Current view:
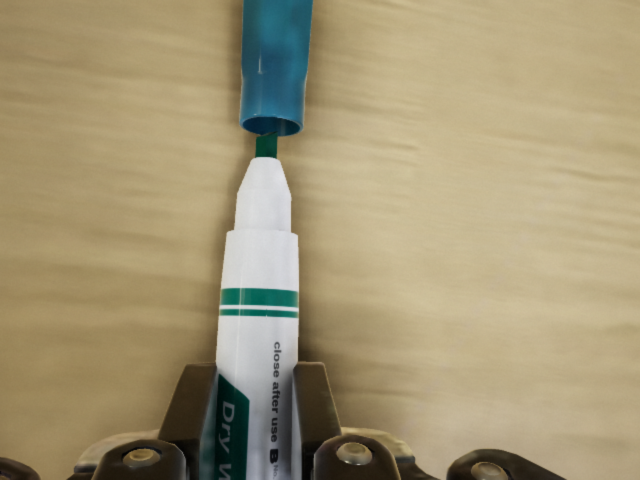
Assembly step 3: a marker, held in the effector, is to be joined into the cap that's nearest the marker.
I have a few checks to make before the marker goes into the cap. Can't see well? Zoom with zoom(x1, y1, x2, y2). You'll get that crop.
zoom(180, 100, 340, 260)
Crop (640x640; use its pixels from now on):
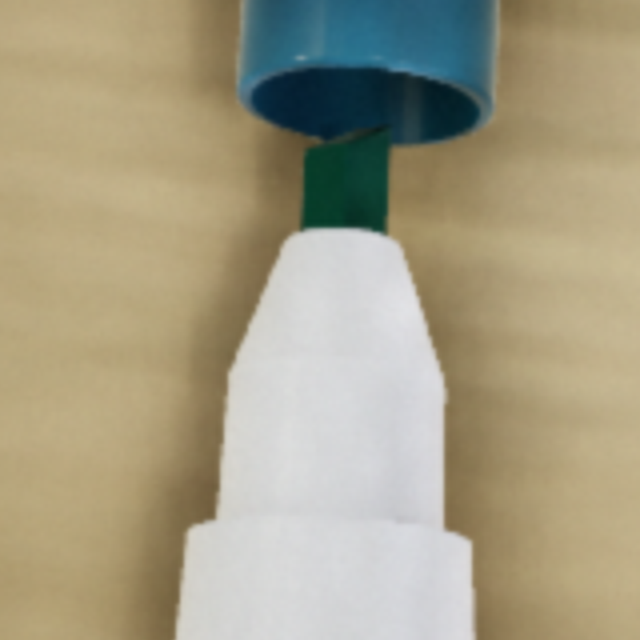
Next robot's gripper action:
It's lined up and straight, so slide it straight in.
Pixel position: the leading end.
[358, 120]
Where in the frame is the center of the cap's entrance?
[365, 107]
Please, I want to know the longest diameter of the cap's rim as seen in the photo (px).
229 px
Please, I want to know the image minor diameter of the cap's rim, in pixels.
76 px
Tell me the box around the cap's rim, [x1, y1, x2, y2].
[251, 66, 479, 144]
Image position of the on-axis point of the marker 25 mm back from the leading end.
[339, 550]
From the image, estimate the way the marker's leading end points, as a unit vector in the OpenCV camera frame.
[0.03, -0.99, 0.15]
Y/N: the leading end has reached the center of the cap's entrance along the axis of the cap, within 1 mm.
Yes
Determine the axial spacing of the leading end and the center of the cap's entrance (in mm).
0.2 mm
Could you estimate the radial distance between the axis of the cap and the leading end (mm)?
1.8 mm
